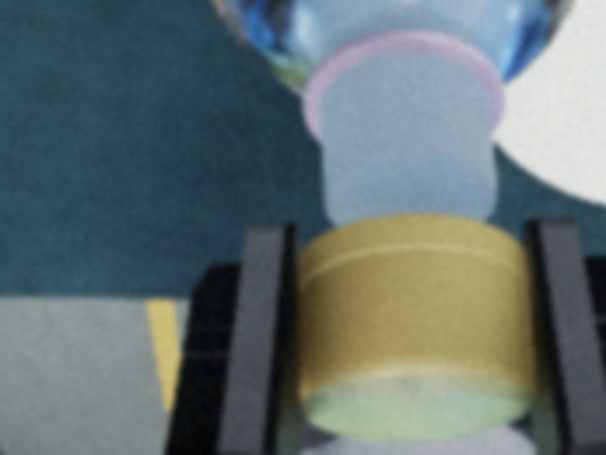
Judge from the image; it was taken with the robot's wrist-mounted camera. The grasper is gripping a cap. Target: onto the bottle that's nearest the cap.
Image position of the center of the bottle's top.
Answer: [411, 202]

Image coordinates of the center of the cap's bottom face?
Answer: [411, 265]

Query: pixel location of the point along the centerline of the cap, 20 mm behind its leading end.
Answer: [416, 402]

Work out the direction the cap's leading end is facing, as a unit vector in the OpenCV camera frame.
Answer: [-0.05, -0.87, 0.50]

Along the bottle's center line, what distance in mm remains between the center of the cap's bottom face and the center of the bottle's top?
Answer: 17.7 mm

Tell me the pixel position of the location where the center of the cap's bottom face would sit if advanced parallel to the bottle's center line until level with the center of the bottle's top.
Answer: [406, 166]

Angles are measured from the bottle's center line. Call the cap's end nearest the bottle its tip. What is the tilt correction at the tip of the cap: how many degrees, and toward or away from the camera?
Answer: 8° away from the camera

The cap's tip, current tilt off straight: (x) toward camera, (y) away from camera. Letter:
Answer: x

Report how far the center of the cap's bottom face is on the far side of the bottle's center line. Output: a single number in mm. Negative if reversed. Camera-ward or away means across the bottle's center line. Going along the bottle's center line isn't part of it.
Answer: -9.2

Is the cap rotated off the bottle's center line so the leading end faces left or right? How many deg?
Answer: right, 1 degree

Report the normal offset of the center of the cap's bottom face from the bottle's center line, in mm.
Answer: 9.2 mm
